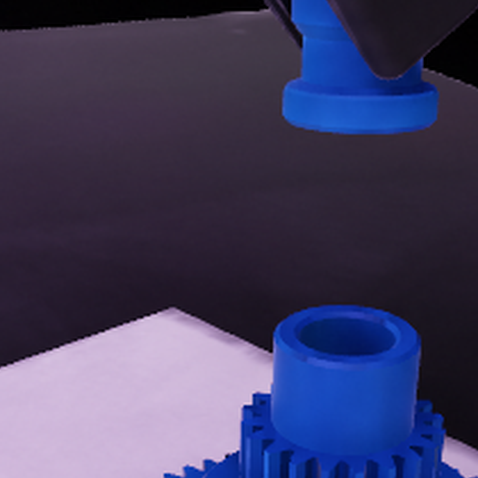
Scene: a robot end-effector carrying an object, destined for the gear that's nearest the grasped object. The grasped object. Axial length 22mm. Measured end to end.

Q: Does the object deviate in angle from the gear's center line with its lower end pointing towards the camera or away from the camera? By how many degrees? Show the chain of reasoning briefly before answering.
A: Lower end at (359, 121)
10 mm back along its center line: (364, 10)
If it were straight, that would be at (365, 12)
The difference has a component of 1.9 px away from the camera
At about 2.0 px/mm, that's 1.9 / 2.0 = 1.0 mm
Its rear end leans asin(1.0 / 10) = 6° that way, so its lower end points towards the camera
=> 6° towards
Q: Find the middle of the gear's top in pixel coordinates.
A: (347, 332)
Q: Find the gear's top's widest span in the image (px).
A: 148
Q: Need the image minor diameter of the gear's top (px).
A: 62
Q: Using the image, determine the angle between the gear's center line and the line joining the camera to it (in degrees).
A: 65
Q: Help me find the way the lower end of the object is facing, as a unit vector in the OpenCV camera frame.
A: [-0.01, 0.92, 0.38]
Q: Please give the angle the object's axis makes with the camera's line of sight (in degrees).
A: 81
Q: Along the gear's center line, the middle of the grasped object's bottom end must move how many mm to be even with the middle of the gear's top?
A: 22.2 mm
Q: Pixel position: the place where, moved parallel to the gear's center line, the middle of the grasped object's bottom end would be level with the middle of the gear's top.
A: (345, 332)
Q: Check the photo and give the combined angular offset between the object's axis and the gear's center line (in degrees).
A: 6
